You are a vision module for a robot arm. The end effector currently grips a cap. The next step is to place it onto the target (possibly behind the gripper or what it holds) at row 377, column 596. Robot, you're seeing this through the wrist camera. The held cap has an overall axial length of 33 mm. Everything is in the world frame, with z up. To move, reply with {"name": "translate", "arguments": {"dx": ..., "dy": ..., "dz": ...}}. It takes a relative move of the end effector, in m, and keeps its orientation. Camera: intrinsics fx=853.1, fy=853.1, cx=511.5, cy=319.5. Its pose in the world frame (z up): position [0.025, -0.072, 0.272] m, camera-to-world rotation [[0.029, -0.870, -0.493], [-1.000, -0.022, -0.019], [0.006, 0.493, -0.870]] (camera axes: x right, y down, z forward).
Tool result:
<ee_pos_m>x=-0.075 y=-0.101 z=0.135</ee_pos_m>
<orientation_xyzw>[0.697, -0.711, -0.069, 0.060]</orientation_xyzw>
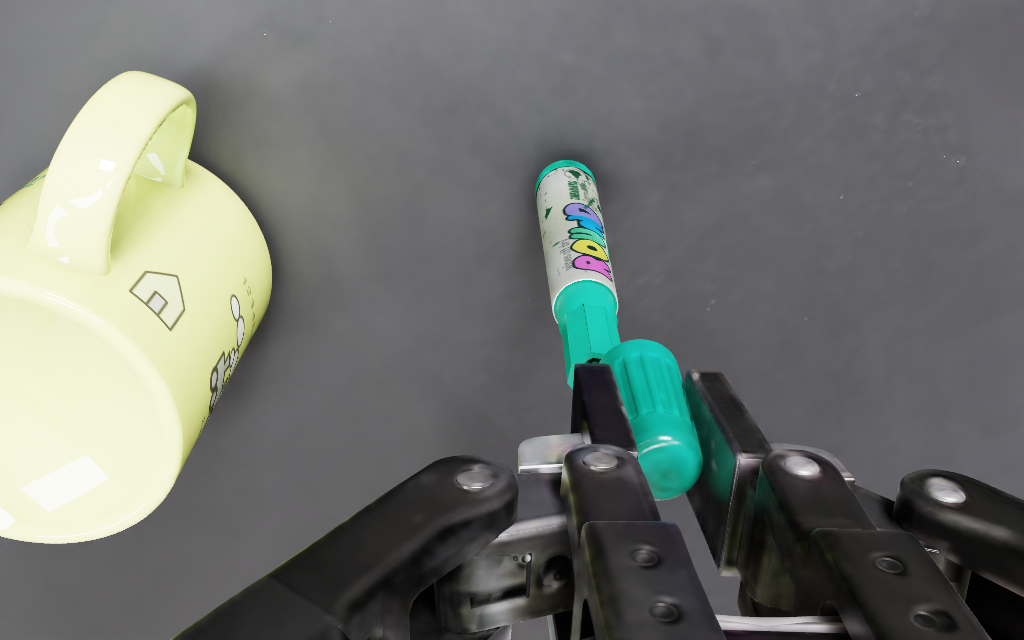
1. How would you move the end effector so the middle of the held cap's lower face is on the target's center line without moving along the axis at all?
{"name": "translate", "arguments": {"dx": -0.005, "dy": 0.007, "dz": 0.000}}
